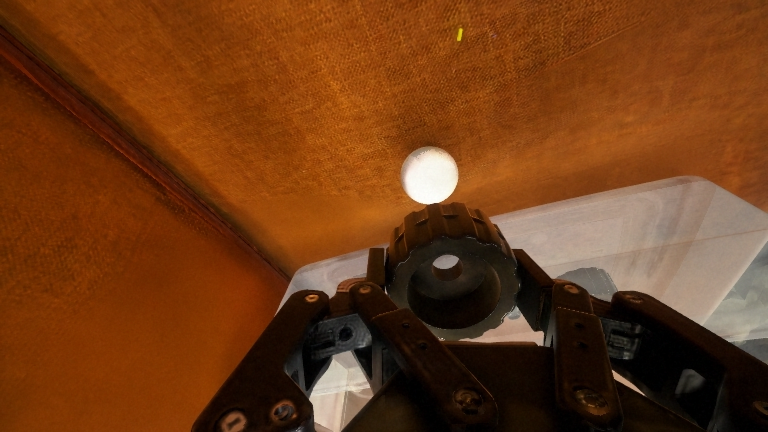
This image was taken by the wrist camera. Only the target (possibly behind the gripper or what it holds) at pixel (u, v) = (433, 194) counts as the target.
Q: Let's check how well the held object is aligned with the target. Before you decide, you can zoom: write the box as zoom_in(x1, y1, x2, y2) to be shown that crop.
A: zoom_in(350, 160, 530, 340)
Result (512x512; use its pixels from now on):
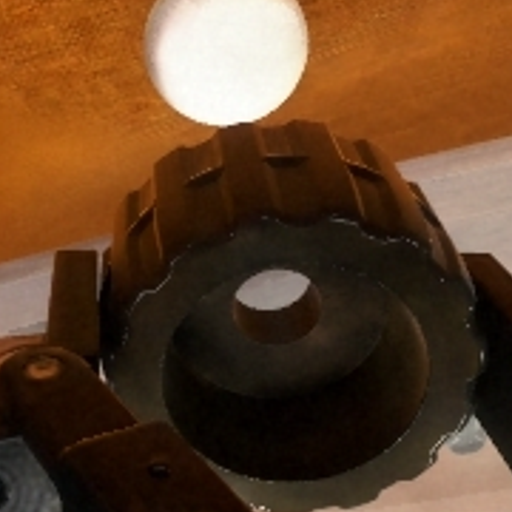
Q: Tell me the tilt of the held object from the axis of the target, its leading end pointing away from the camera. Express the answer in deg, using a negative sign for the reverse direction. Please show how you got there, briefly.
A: If it were straight, the held object would be seen about 55° from end-on
It's seen about 32° from end-on
Its rear end leans 55 - 32 = 23° towards the camera, so its leading end points away from the camera
=> 23
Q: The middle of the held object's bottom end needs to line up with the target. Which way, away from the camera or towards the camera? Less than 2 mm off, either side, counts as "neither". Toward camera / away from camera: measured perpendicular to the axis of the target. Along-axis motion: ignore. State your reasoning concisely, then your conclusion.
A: Leading end at [268, 272], target at [238, 98]
Gap along the axis ≈ 42.6 mm
Pushed straight on, it lands at [229, 112]
Its miss has a component of 11.3 px away from the camera
Scale that way ≈ 3.34 px/mm
Offset = 11.3 / 3.34 = 3.4 mm
=> towards
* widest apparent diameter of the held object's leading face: 338 px
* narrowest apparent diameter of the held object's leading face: 287 px
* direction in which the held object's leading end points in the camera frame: [0.05, -0.40, 0.91]
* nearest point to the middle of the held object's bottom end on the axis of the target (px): [279, 258]
